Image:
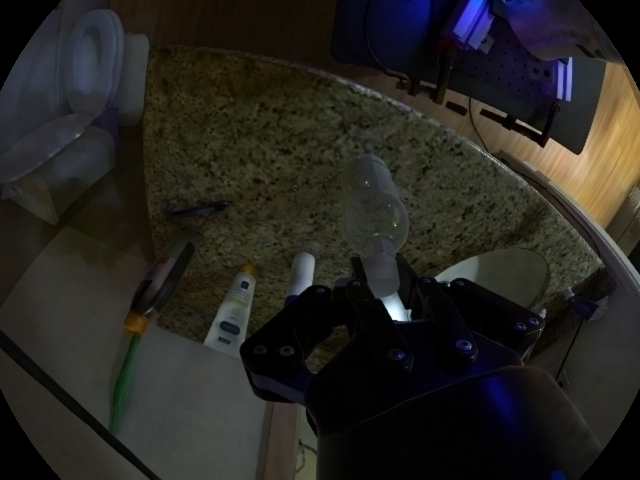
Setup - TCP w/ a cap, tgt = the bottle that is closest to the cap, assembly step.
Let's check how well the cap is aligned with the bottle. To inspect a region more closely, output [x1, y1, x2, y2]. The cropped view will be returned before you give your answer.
[310, 210, 410, 310]
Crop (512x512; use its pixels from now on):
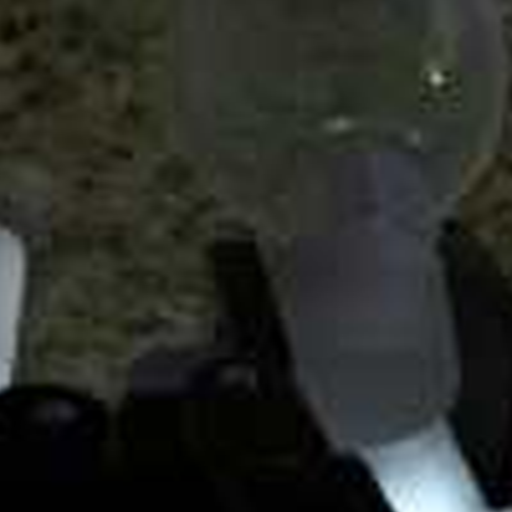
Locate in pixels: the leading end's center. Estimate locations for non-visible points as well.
(345, 288)
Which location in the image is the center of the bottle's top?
(372, 273)
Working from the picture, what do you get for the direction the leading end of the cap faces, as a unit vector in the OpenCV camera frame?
[0.03, -0.75, 0.66]
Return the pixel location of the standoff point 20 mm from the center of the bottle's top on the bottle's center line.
(391, 380)
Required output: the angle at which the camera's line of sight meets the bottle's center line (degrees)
46 degrees
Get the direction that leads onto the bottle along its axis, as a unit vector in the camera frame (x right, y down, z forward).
[0.06, -0.64, 0.77]
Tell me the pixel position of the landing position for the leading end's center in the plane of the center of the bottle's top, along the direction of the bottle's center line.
(341, 259)
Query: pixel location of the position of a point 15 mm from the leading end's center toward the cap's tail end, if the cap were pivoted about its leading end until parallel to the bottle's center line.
(358, 370)
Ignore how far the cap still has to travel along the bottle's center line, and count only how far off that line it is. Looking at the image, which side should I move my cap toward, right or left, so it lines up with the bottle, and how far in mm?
Right, 4.2 mm
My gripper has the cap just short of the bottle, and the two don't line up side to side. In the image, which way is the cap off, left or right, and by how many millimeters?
Left, 4.2 mm
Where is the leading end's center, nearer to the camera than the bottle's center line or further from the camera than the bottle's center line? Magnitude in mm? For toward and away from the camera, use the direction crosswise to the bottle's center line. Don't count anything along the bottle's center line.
Nearer, 3.9 mm
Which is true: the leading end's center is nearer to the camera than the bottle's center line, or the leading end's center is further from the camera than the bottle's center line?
Nearer
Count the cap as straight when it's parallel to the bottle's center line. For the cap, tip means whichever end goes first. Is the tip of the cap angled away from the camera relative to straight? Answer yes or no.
no
